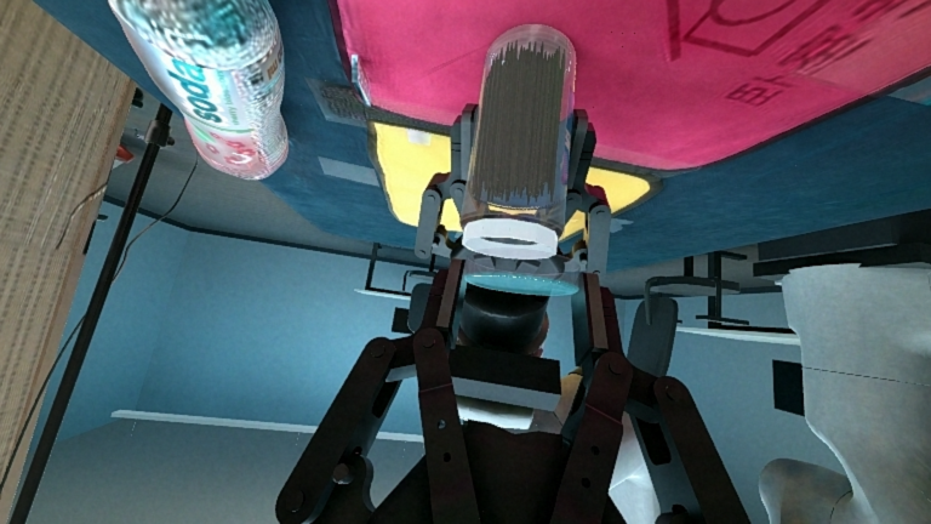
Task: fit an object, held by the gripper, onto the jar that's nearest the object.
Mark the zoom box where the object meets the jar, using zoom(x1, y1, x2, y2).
zoom(370, 120, 630, 380)
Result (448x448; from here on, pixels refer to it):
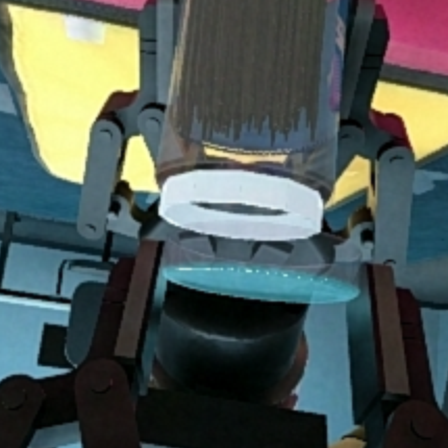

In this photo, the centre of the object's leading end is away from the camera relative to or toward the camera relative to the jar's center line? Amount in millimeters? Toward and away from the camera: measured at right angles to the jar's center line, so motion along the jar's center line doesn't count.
Hard to tell from this view: somewhere between 9 mm toward and 3 mm away. I'd look again from closer, or from another side.

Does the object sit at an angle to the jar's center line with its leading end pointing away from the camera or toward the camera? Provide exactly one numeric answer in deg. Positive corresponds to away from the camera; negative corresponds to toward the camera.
+1

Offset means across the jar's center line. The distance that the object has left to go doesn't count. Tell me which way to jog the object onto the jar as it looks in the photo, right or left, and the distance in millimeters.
Left, 7 millimeters

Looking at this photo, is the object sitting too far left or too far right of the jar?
It's sitting too far right.
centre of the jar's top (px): (237, 223)
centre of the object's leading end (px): (260, 246)
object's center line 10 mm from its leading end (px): (257, 280)
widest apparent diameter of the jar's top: 161 px
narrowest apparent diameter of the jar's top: 37 px
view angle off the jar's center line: 77°
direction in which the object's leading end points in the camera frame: [0.13, -0.97, 0.20]
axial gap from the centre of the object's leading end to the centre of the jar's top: 7 mm
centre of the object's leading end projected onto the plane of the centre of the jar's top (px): (263, 222)
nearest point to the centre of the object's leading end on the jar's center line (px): (234, 246)
